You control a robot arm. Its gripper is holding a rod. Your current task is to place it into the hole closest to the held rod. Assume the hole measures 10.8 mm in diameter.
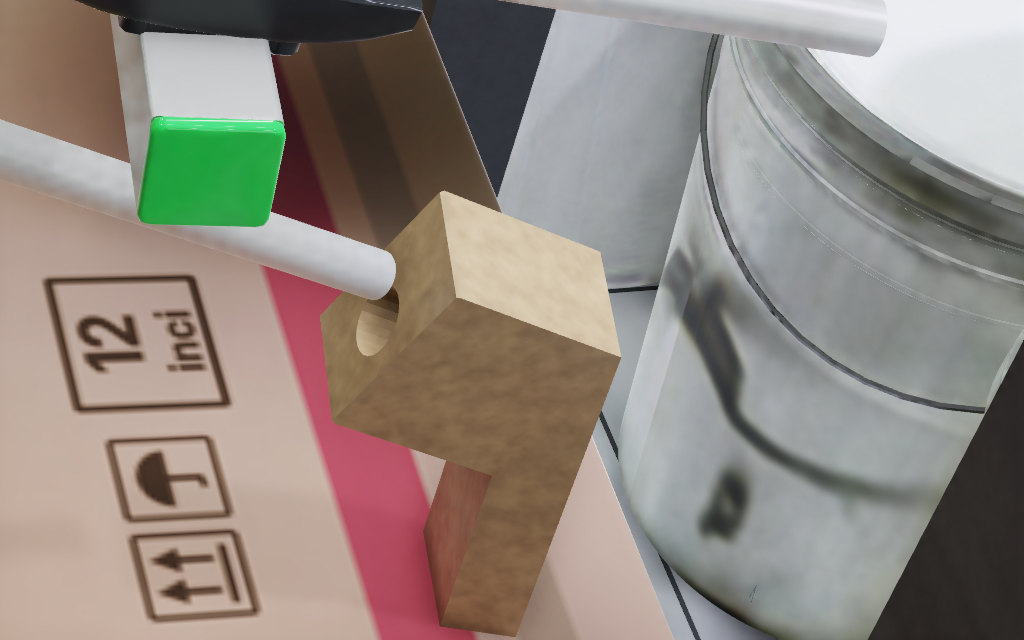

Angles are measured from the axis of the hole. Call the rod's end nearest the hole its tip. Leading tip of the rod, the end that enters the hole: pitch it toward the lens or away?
Toward the lens
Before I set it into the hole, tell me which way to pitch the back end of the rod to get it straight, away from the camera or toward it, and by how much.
Away from the camera by 13°
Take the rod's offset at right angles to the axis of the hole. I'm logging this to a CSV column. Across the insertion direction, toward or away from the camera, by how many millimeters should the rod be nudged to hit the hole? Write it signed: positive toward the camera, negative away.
-6.0
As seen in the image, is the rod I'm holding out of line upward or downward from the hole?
upward
